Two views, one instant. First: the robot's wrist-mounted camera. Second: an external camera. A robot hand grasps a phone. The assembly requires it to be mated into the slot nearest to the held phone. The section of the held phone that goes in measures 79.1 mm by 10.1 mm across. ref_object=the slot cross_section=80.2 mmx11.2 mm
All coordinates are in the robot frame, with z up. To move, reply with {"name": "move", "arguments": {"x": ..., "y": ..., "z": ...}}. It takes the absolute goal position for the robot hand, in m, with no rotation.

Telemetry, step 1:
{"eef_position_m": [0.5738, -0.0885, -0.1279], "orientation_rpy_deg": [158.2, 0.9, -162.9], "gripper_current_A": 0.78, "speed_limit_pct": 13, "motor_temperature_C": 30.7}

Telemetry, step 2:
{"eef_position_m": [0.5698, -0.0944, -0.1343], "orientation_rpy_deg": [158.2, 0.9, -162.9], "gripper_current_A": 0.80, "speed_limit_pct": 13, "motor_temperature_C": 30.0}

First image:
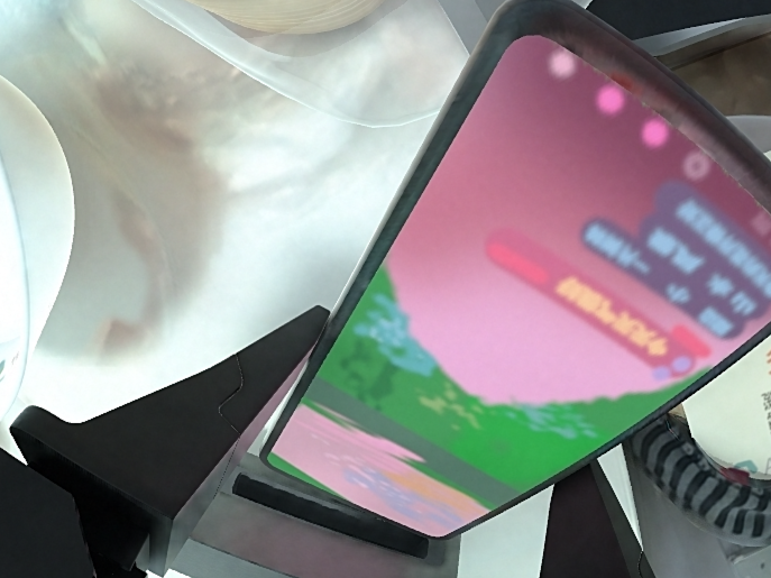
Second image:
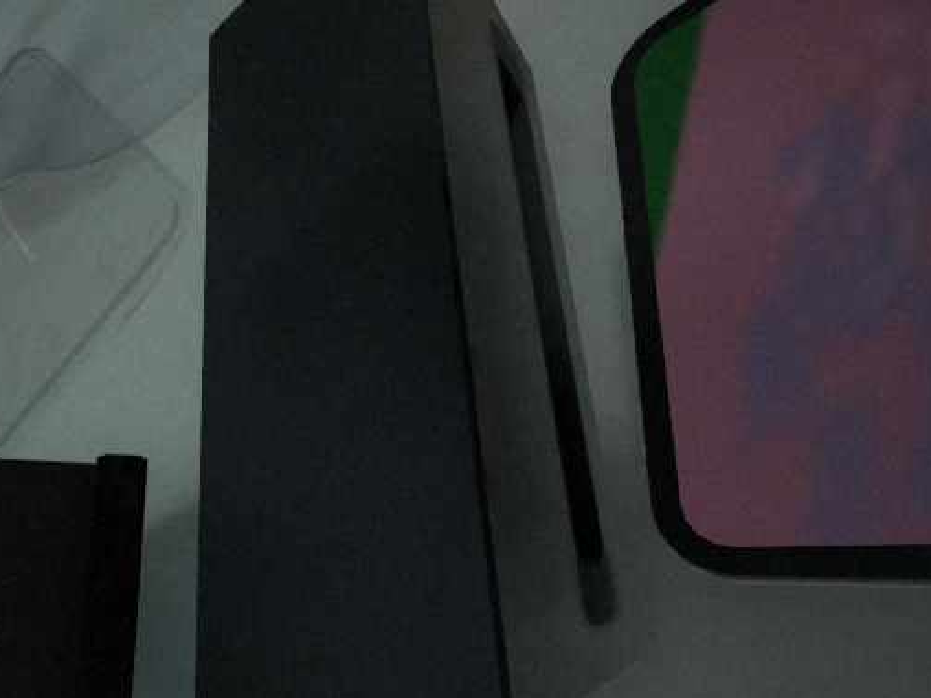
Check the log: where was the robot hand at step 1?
[0.5738, -0.0885, -0.1279]

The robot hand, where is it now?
[0.5698, -0.0944, -0.1343]
